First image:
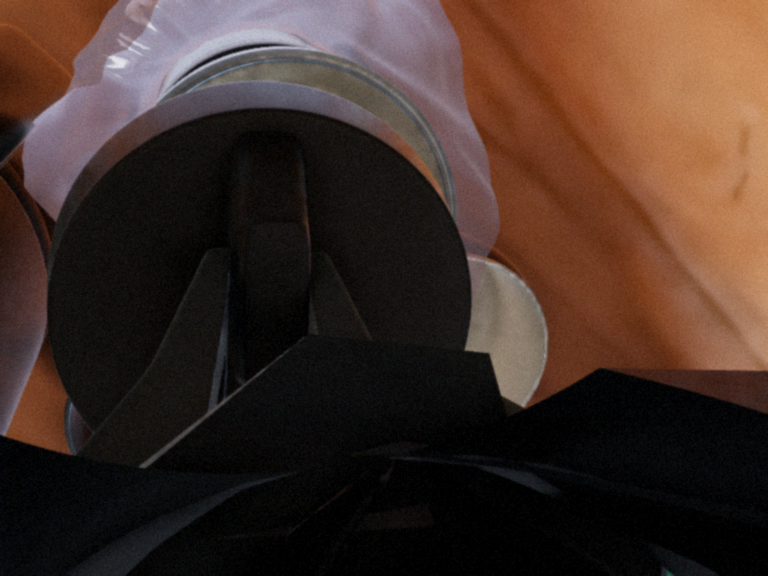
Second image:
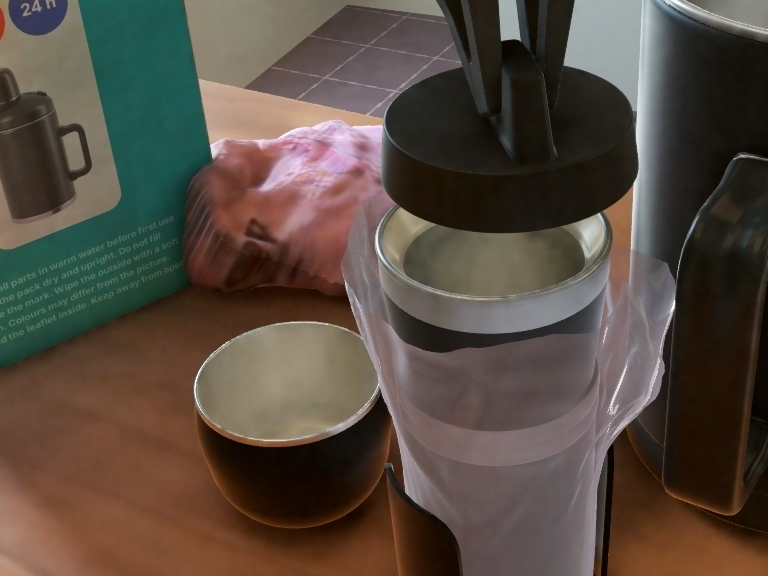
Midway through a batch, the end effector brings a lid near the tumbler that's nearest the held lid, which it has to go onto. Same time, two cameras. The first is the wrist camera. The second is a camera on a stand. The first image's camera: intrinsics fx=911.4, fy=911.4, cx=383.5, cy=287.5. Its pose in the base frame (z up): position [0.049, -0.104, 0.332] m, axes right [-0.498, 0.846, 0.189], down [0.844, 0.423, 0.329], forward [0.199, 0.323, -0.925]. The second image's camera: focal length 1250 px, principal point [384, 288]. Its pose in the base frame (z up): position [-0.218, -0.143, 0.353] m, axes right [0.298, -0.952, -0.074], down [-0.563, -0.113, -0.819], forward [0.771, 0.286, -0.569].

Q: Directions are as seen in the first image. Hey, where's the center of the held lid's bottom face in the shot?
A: [262, 286]

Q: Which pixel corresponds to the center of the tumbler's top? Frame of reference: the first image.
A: [290, 227]

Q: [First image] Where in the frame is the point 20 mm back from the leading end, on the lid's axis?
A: [270, 327]

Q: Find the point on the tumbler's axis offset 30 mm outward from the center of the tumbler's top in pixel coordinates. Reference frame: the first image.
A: [306, 275]

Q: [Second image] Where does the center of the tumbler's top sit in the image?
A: [492, 231]

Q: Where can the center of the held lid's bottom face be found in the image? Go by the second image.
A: [508, 166]

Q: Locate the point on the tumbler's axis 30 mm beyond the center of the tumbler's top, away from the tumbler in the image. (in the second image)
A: [489, 140]

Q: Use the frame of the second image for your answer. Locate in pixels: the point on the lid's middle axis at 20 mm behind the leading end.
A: [506, 103]

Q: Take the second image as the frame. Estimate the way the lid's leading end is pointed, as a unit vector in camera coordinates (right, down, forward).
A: [0.08, 0.82, 0.56]

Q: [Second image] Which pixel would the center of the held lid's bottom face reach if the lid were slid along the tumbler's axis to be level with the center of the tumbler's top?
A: [509, 216]

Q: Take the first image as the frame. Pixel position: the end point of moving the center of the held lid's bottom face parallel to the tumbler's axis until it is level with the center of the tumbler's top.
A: [256, 258]

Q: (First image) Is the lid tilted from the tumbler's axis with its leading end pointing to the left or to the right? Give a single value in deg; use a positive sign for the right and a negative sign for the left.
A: -0.1

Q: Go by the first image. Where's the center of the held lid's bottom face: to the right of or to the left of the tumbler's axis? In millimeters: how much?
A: 8.1 mm left

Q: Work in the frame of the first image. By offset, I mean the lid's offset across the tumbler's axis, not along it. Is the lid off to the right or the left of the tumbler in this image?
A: The left

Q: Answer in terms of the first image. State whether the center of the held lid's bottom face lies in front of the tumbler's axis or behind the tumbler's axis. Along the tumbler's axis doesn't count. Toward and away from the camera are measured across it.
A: behind

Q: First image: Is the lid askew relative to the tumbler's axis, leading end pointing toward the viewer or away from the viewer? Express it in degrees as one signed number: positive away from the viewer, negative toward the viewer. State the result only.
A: -0.4
